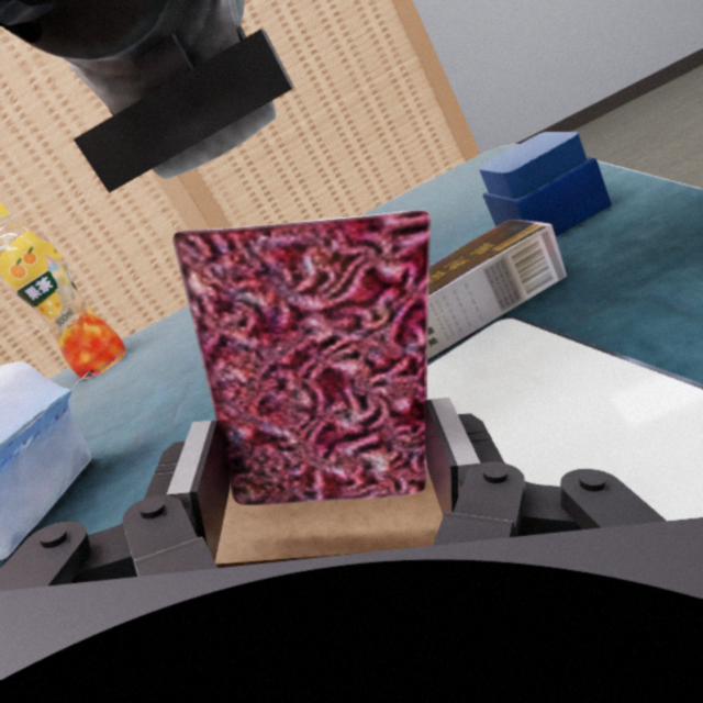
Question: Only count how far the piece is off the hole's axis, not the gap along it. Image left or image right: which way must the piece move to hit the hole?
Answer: Image left
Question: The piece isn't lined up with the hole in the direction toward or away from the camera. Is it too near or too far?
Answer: Too far
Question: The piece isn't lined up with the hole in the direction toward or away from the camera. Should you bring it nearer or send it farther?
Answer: Nearer
